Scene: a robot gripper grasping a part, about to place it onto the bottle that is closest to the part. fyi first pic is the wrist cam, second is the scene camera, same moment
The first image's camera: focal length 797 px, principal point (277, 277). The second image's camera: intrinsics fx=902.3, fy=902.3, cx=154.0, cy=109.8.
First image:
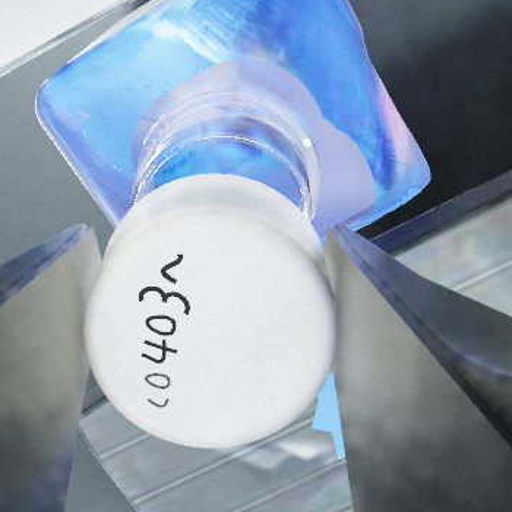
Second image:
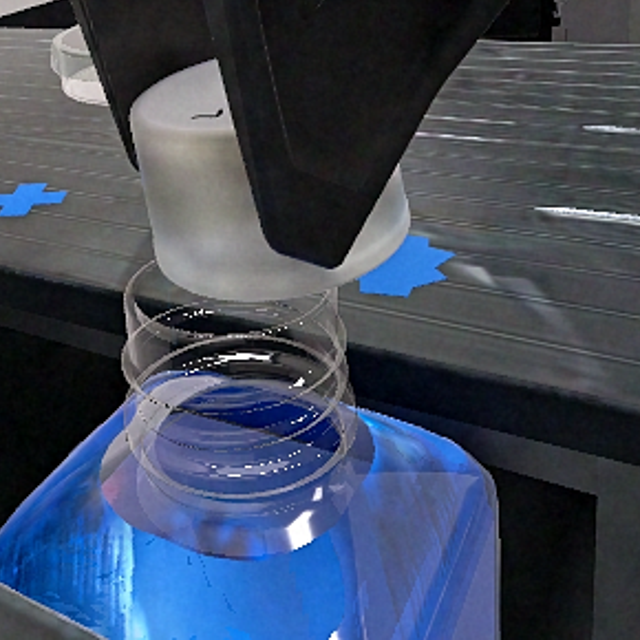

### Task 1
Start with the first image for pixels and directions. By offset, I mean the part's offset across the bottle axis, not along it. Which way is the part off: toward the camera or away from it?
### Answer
Away from the camera, 9.9 mm.

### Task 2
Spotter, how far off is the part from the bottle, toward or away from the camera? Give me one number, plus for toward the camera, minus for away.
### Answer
-9.9 mm

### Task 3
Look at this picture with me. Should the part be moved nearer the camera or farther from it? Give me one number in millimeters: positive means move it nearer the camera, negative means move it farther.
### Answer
+9.9 mm

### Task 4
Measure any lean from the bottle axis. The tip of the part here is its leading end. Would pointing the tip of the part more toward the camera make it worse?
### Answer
No

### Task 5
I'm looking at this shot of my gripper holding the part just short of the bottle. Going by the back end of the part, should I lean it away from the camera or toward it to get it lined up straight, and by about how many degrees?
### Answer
Away from the camera, 7°
